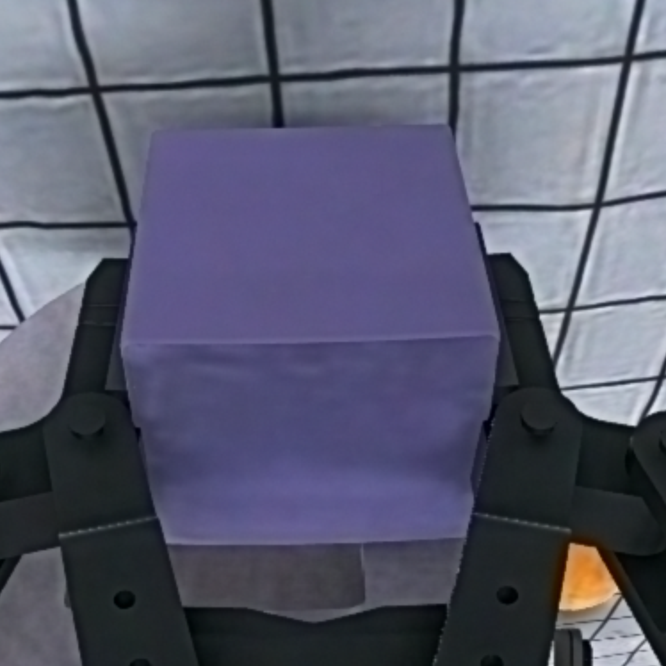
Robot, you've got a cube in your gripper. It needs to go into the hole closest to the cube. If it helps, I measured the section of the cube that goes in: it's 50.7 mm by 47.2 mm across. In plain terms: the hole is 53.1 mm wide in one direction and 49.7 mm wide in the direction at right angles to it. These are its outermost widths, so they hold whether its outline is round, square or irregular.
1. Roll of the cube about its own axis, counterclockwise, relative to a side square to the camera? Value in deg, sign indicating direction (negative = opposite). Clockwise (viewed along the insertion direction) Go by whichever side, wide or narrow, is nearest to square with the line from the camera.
2.3
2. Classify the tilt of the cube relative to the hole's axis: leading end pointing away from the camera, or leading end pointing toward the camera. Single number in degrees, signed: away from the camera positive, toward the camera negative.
-10.8
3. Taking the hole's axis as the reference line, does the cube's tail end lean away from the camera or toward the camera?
away
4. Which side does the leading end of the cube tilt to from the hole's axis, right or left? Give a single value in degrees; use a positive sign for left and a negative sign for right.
5.6
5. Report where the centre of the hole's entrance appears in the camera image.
(216, 487)
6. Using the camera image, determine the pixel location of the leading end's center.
(309, 435)
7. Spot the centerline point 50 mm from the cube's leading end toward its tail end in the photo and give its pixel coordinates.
(312, 218)
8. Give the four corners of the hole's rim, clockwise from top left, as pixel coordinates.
(89, 376), (355, 367), (365, 607), (62, 608)
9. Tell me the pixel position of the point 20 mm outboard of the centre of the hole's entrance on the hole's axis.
(202, 441)
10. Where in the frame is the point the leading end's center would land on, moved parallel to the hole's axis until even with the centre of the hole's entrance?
(313, 471)
